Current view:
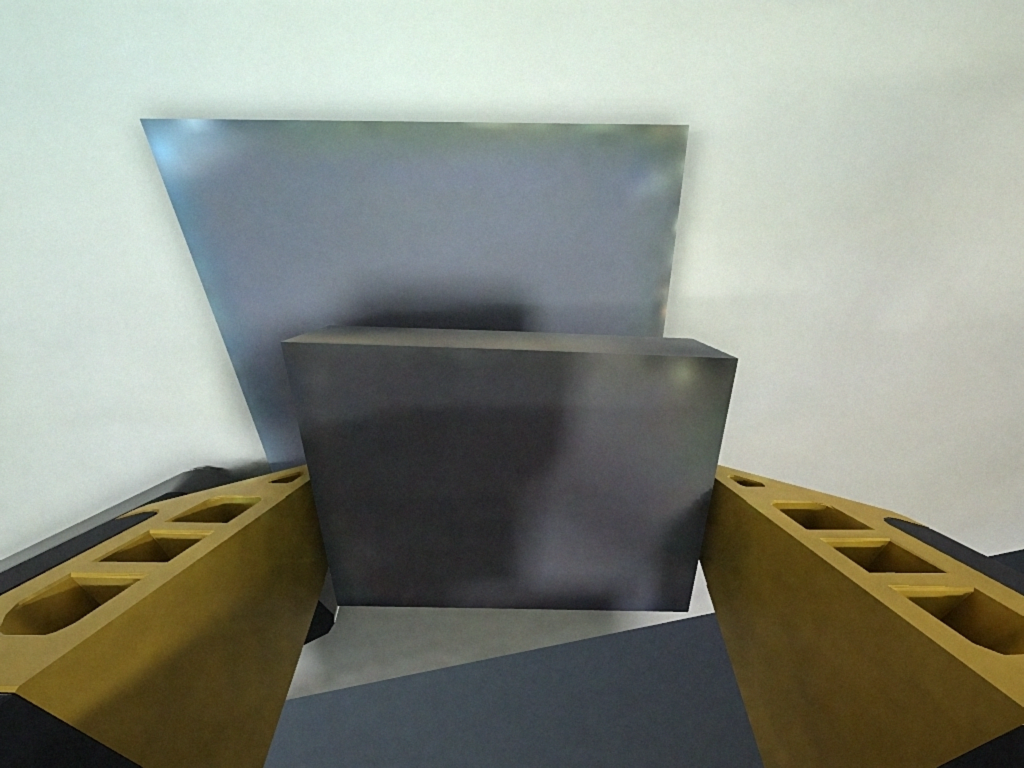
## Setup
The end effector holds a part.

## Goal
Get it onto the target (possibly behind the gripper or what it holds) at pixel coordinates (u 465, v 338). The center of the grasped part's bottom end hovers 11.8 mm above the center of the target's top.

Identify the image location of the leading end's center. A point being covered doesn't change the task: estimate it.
(511, 451)
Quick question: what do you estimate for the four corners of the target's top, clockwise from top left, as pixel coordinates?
(138, 117), (691, 118), (648, 461), (283, 515)
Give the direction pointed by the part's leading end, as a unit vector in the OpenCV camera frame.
[0.01, -0.32, 0.95]
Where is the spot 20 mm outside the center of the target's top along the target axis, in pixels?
(470, 361)
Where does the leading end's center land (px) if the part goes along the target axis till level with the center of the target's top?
(504, 430)
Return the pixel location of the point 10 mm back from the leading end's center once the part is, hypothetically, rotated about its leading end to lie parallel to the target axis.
(518, 472)
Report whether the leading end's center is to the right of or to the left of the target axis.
right
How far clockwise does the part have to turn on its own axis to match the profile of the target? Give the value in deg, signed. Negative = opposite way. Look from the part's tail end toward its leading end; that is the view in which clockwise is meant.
-3
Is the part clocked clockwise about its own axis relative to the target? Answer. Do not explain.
yes
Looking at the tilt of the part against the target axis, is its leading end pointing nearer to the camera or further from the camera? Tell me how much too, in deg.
further, 6 degrees
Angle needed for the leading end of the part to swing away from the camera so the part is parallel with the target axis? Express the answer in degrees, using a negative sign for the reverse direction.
-6
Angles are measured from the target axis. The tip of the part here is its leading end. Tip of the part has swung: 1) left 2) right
2
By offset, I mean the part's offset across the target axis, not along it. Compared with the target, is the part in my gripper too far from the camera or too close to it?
It's too far from the camera.
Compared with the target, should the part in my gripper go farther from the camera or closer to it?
It should go closer to the camera.
